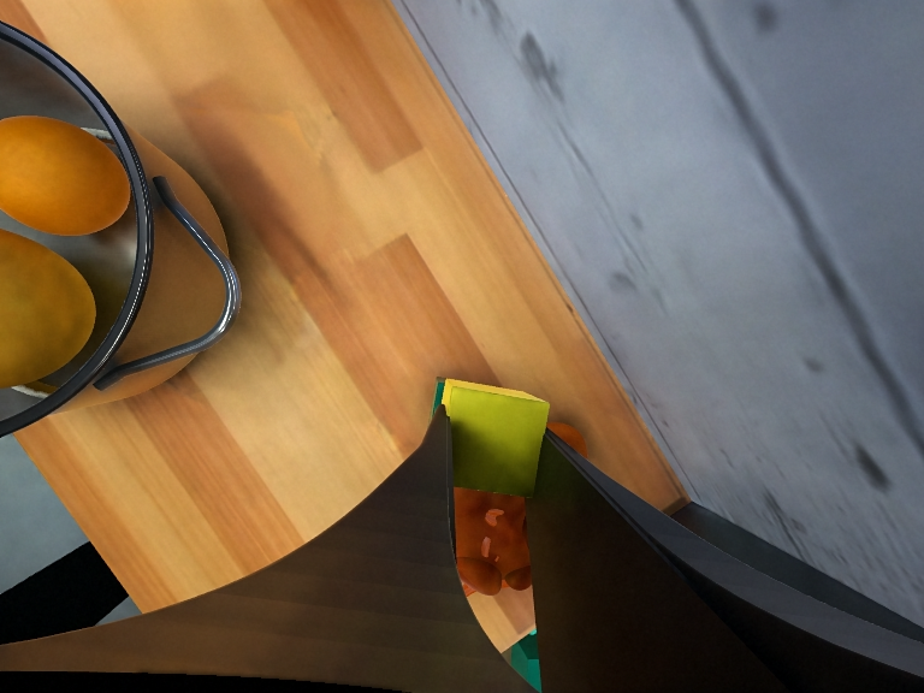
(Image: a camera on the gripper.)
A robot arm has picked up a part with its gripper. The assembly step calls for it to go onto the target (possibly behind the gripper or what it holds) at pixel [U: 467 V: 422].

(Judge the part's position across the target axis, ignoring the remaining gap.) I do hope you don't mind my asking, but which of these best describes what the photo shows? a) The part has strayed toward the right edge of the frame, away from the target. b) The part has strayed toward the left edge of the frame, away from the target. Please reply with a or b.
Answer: a
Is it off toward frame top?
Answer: Yes
